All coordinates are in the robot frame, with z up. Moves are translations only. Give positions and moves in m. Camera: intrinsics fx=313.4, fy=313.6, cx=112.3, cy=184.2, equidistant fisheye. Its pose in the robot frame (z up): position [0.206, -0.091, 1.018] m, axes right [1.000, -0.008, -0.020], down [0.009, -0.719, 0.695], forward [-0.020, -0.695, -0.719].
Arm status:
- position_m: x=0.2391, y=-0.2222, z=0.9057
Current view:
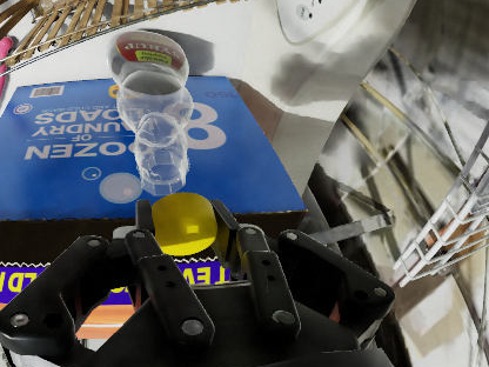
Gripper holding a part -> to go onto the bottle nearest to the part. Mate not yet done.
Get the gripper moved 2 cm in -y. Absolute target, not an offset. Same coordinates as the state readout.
x=0.2391, y=-0.2422, z=0.9057
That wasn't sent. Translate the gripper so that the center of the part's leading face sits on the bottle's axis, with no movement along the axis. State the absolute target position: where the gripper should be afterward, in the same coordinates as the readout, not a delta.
x=0.2345, y=-0.2320, z=0.9057
